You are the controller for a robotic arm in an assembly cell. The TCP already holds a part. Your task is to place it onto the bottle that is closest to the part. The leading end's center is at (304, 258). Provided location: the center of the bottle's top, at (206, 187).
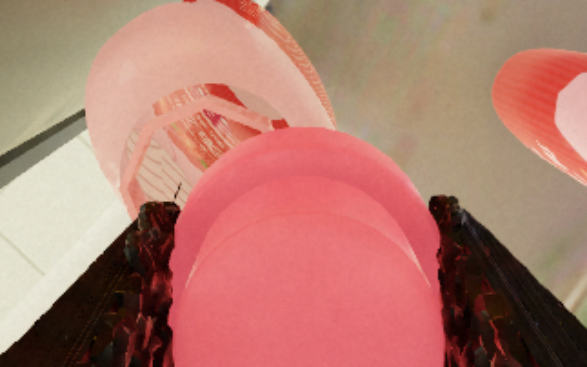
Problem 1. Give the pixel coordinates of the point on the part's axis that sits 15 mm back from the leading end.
(306, 302)

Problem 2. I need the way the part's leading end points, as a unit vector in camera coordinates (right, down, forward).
[0.03, 0.01, 1.00]

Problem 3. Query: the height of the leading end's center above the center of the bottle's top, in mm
26.0 mm

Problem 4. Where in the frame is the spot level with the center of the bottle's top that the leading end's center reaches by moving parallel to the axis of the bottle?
(300, 203)

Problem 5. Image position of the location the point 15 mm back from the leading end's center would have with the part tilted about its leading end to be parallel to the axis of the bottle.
(308, 304)

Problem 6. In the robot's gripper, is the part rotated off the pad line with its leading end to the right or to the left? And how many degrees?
Left, 1°

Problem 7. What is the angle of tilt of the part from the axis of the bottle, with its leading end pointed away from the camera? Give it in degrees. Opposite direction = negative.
+1

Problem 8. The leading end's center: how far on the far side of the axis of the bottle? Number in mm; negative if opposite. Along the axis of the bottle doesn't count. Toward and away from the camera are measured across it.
+0.2
